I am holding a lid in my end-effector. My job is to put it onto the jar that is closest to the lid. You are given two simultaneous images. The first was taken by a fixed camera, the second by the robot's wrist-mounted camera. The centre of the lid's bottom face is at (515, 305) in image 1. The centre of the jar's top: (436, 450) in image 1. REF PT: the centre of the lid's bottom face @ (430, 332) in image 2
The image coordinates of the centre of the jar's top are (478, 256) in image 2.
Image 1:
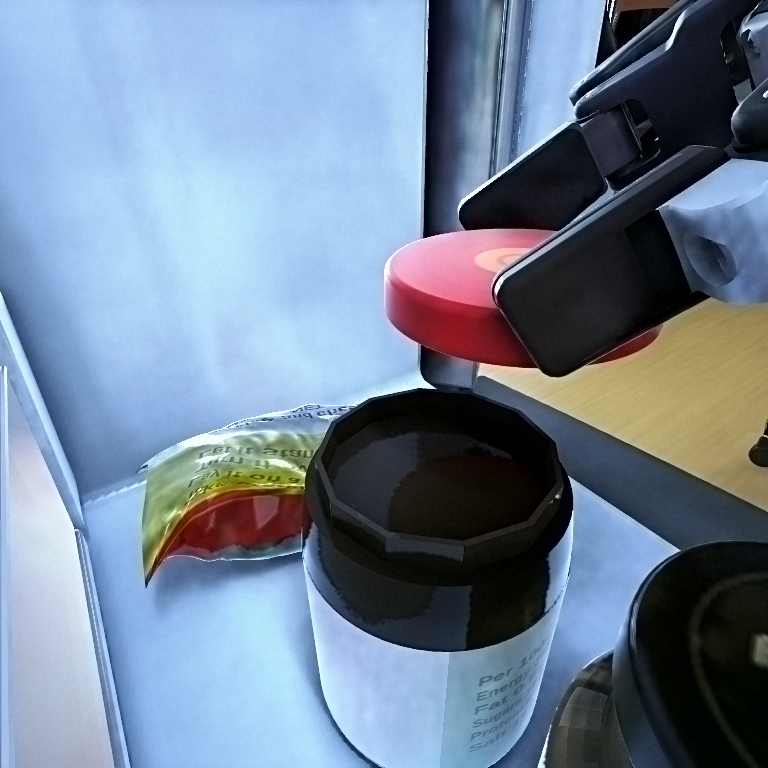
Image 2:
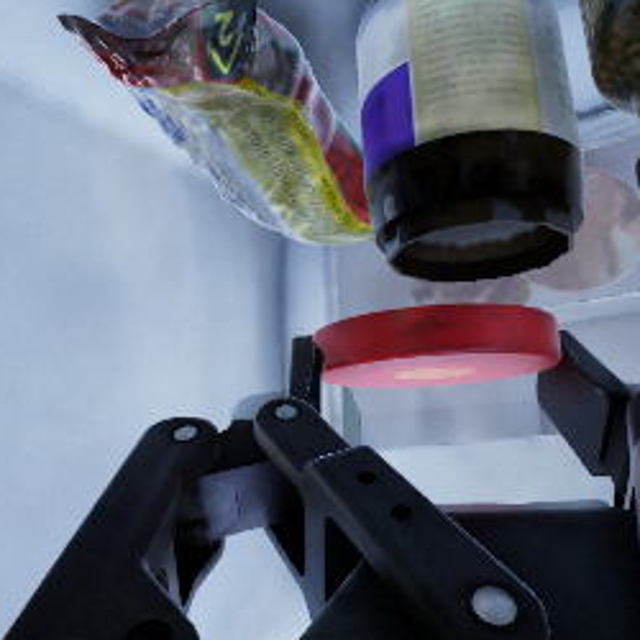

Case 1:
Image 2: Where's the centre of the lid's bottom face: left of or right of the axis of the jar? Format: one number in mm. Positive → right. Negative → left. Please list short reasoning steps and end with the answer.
Leading end at (430, 332), jar at (478, 256)
Gap along the axis ≈ 28.0 mm
Pushed straight on, it lands at (421, 234)
Its miss has a component of 54.4 px left
Scale that way ≈ 3.44 px/mm
Offset = 54.4 / 3.44 = 15.8 mm
=> -15.8

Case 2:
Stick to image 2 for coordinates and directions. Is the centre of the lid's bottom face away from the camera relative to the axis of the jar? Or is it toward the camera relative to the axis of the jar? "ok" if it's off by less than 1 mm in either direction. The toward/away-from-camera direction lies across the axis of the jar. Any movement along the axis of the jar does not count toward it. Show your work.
Image 2: leading end at (430, 332), jar at (478, 256)
Image 1: leading end at (515, 305), jar at (436, 450)
Let g be the gap along the axis, d the offset away from image 2's camera, and s the offset to the right in image 2
s ≈ -15.8 mm
In image 2 it looks 18.7 mm out along the axis: 0.95 g + 0.32 d + 0.01 s = 18.7
In image 1 it looks 17.4 mm across the axis (right is positive): -0.94 d + 0.34 s = 17.4
Solving: g = 28.0 mm, d = -24.2 mm
=> toward

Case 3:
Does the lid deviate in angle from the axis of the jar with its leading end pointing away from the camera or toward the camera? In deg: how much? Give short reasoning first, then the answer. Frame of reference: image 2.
If it were straight, the lid would be seen about 78° from end-on
It's seen about 79° from end-on
Its rear end leans 79 - 78 = 1° away from the camera, so its leading end points toward the camera
=> toward, 1°

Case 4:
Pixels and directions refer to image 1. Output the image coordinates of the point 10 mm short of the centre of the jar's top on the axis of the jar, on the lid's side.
(438, 415)

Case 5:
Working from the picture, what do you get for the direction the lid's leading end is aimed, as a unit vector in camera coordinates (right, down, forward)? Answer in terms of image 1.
[0.03, 0.85, 0.52]

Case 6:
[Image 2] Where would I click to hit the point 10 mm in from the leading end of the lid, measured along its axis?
(433, 369)

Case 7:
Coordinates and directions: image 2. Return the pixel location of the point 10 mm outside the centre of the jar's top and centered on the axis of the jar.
(482, 286)

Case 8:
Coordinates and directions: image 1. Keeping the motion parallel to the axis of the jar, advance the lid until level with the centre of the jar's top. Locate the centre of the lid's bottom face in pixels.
(503, 401)
